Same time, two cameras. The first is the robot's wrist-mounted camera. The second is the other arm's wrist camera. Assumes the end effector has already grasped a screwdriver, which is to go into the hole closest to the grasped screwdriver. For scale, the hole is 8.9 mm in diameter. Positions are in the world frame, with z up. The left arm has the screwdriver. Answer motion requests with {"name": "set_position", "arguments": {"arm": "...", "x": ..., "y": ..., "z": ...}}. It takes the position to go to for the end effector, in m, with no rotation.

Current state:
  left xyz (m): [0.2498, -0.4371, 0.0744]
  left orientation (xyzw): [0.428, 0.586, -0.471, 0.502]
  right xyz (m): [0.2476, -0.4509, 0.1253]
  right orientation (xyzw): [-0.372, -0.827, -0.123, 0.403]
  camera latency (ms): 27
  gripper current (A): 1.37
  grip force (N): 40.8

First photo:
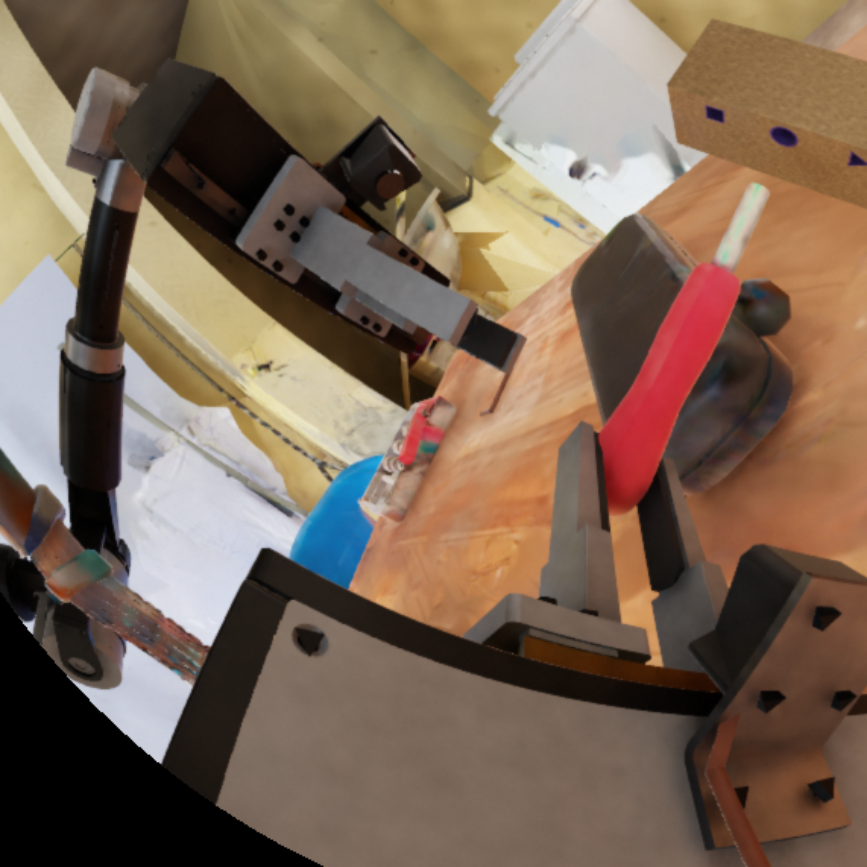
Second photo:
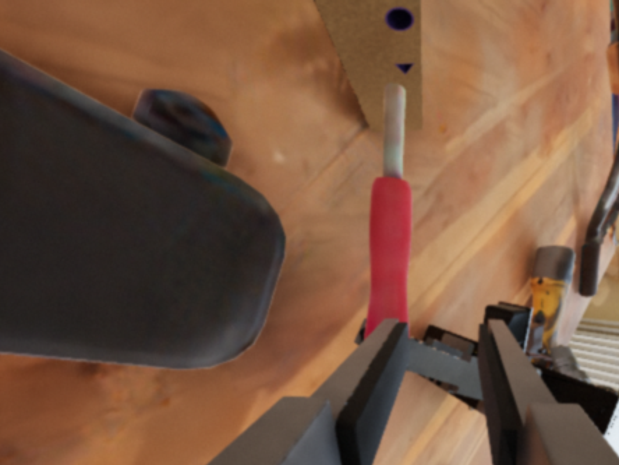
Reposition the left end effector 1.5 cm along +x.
{"name": "set_position", "arguments": {"arm": "left", "x": 0.2648, "y": -0.4371, "z": 0.0744}}
